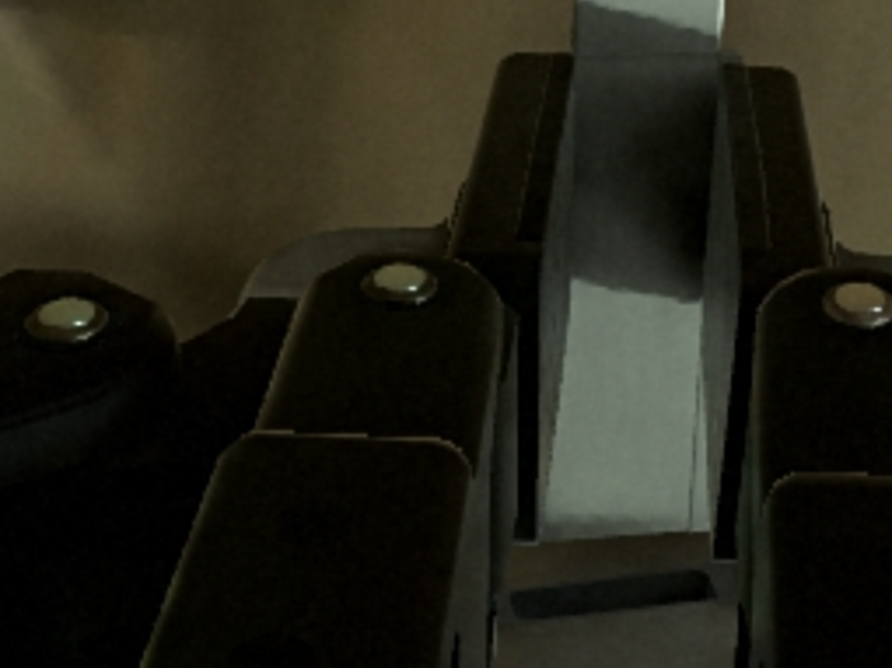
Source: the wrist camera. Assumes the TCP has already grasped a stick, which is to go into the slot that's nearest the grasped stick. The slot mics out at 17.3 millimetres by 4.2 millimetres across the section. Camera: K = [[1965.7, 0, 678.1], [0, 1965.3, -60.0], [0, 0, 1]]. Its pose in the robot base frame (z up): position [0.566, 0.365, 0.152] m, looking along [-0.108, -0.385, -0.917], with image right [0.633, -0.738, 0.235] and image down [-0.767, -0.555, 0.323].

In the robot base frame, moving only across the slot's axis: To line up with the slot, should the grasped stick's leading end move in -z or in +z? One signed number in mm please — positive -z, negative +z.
-4.3

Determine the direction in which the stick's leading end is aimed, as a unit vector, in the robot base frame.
[-0.80, -0.60, 0.05]

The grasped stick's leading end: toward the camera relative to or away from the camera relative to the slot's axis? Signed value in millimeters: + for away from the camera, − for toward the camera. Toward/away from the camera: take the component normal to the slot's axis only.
4.5

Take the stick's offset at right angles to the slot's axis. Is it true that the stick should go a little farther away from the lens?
No

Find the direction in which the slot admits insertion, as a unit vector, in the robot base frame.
[-0.79, -0.61, 0.00]

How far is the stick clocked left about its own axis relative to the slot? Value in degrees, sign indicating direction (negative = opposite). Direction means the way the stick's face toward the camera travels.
2

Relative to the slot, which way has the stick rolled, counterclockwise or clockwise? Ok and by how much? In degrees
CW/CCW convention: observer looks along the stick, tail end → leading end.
Clockwise, 2°

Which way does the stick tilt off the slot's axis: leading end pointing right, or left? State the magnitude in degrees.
0°

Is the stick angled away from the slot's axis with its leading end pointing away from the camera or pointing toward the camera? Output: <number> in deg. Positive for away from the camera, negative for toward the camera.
-3

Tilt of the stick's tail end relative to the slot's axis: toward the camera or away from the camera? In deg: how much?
Away, 3°

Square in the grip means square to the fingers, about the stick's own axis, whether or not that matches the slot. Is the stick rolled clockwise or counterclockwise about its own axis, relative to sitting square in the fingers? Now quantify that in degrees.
Counterclockwise, 13°
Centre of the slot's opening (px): [613, 595]
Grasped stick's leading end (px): [621, 530]
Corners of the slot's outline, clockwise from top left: [507, 591], [705, 568], [718, 598], [516, 623]
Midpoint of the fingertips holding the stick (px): [642, 169]
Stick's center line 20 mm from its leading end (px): [632, 319]
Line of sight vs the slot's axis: 53°
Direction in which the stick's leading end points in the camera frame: [-0.06, 0.96, 0.27]
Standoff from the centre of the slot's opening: 3.2 mm
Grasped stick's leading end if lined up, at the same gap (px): [615, 563]
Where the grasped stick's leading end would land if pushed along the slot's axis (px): [619, 562]
